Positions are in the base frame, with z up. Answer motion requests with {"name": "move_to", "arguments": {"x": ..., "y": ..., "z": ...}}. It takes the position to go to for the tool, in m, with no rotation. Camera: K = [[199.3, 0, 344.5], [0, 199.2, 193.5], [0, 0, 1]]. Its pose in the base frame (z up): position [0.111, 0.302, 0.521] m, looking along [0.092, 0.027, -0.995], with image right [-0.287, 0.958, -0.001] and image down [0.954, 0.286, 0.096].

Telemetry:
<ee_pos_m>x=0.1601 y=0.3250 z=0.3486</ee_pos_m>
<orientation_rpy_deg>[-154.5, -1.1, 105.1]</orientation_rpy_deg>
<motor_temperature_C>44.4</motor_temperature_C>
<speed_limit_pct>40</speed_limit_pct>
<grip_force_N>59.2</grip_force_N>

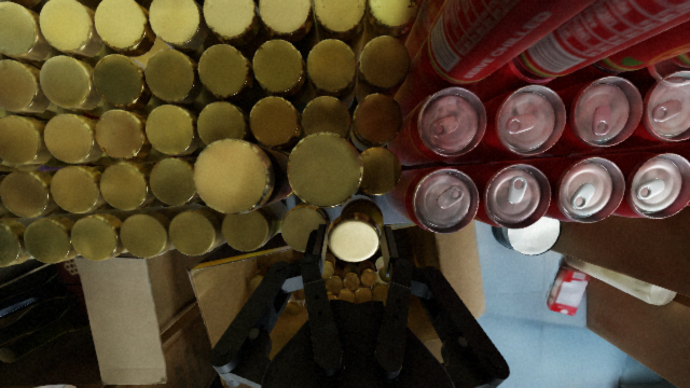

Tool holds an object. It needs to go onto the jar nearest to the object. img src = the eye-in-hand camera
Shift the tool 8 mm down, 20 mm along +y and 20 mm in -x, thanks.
{"name": "move_to", "arguments": {"x": 0.1401, "y": 0.3450, "z": 0.3406}}
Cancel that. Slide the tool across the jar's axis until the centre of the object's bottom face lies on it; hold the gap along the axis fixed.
{"name": "move_to", "arguments": {"x": 0.1516, "y": 0.3336, "z": 0.3486}}
